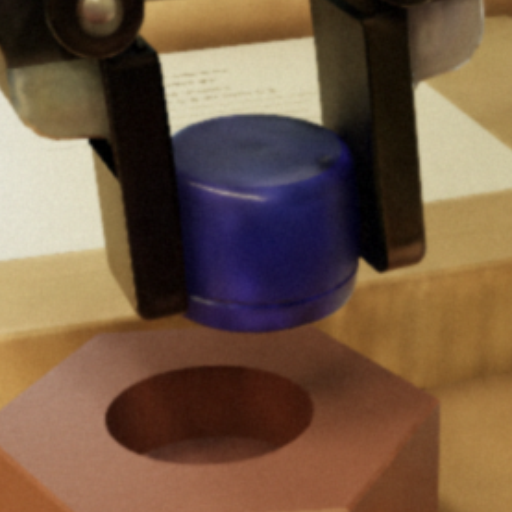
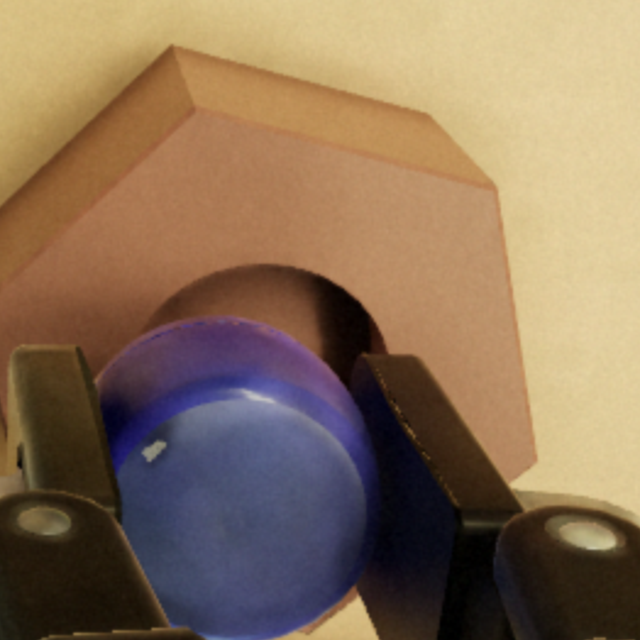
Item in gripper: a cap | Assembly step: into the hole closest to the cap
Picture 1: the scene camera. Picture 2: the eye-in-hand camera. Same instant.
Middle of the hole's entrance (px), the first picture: x=209, y=412
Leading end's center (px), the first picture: x=256, y=284
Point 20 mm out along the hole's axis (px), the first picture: x=203, y=292
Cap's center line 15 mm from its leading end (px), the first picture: x=254, y=192
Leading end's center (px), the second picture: x=210, y=443
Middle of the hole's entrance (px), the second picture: x=255, y=389
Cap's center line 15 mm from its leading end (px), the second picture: x=227, y=495
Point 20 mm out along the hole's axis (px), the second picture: x=278, y=460
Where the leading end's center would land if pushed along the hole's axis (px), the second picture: x=193, y=370
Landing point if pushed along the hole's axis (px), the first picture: x=261, y=409

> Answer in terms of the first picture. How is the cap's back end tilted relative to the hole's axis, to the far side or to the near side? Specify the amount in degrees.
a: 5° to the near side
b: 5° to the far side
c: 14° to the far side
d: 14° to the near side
a

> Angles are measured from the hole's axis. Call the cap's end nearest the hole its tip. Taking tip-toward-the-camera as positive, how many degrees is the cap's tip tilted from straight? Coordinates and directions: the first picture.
-5 degrees

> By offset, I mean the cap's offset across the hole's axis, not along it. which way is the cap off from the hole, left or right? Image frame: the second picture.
left

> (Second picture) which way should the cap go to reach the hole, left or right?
right
